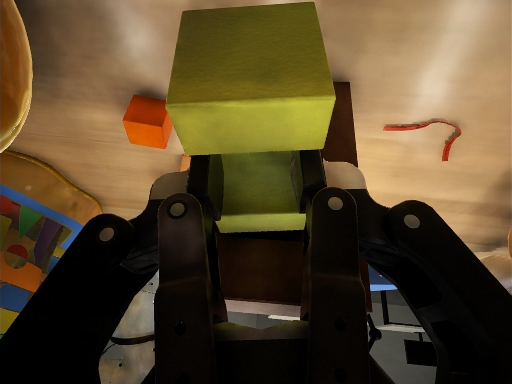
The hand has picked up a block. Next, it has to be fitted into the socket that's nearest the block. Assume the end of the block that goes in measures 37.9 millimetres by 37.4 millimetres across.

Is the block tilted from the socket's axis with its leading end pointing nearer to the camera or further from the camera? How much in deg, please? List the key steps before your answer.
If it were straight, the block would be seen about 28° from end-on
It's seen about 29° from end-on
Its rear end leans 29 - 28 = 1° further from the camera, so its leading end points nearer to the camera
Answer: 1° nearer

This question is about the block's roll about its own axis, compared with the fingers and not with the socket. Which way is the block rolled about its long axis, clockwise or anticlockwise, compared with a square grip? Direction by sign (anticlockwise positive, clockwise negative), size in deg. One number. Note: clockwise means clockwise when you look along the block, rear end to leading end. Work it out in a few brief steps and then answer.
Across its leading end, its midline runs from (221, 196) to (300, 192)
Square in the fingers, that would run from (221, 196) to (300, 192)
So it's rolled about 0°
Answer: 0

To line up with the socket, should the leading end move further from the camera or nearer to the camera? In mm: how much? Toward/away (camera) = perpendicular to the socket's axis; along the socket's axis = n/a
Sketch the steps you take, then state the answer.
Leading end at (260, 194), socket at (261, 200)
Gap along the axis ≈ 1.8 mm
Pushed straight in, it lands at (260, 196)
Its miss has a component of 3.8 px further from the camera
Scale that way ≈ 1.85 px/mm
Offset = 3.8 / 1.85 = 2.1 mm
Answer: 2.1 mm nearer

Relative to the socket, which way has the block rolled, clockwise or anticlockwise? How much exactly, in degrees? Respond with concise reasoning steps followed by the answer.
Across its leading end, its midline runs from (221, 196) to (300, 192)
Matched to the socket, that would run from (222, 192) to (300, 196)
So it's rolled about 6° anticlockwise
Answer: 6° anticlockwise
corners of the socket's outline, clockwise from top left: (227, 164), (302, 168), (301, 241), (215, 236)
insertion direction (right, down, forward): [0.05, 0.48, 0.87]
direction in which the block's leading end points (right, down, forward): [0.06, 0.49, 0.87]
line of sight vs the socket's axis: 27°
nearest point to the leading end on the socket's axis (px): (261, 198)
